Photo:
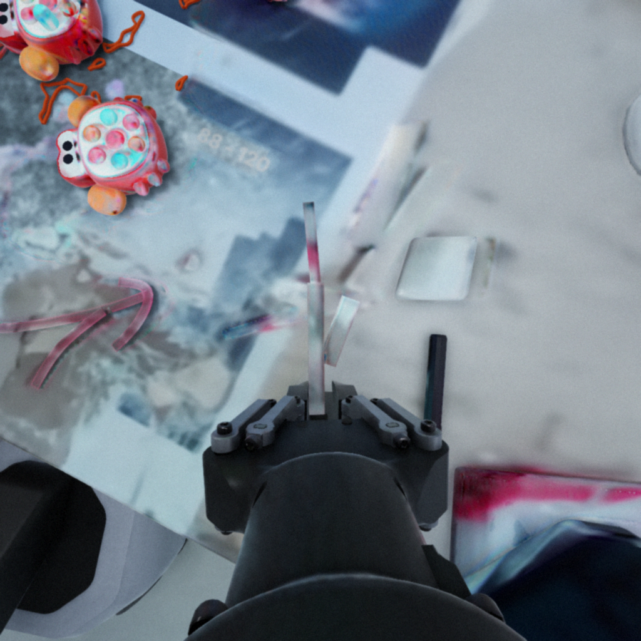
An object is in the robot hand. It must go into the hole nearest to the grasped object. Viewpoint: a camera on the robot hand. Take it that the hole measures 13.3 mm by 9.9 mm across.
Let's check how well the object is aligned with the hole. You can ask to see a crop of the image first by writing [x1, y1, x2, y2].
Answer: [270, 350, 370, 450]
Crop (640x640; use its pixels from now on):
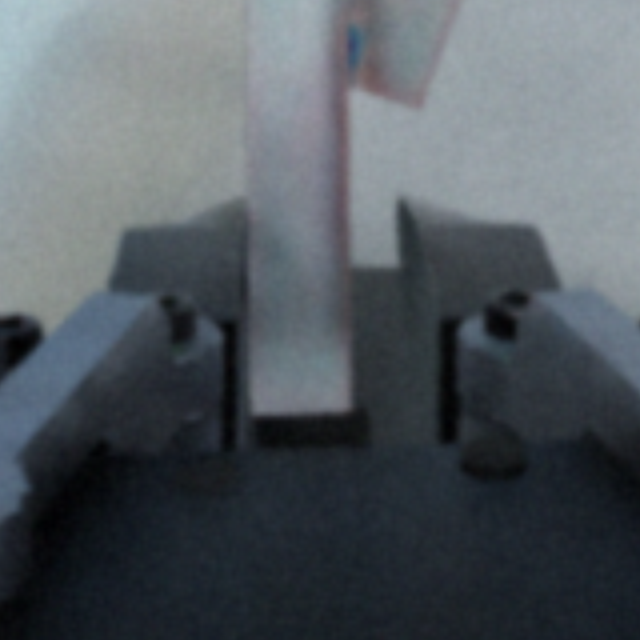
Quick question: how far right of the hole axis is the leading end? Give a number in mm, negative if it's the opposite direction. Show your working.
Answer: Leading end at [298, 397], hole at [313, 435]
Gap along the axis ≈ 5.5 mm
Pushed straight in, it lands at [296, 437]
Its miss has a component of 16.5 px left
Scale that way ≈ 8.8 px/mm
Offset = 16.5 / 8.8 = 1.9 mm
So: -1.9
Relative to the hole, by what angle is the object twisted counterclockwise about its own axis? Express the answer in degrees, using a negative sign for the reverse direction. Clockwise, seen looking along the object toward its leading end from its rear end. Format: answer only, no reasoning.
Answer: +1
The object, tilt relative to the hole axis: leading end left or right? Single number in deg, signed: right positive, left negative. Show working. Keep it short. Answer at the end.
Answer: Leading end at [298, 397]
30 mm back along its center line: [291, 143]
If it were straight, that would be at [311, 165]
The difference has a component of 21.5 px left
At about 9.23 px/mm, that's 21.5 / 9.23 = 2.3 mm
Its rear end leans asin(2.3 / 30) = 4° that way, so its leading end points right
So: +4
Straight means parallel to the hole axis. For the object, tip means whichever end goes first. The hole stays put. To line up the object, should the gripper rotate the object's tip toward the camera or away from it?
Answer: Rotate the tip 10° away from the camera.
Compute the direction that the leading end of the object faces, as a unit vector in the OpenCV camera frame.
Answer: [0.02, 0.98, 0.18]
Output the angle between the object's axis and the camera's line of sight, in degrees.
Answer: 63
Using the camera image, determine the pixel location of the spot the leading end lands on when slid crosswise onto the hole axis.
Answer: [315, 395]
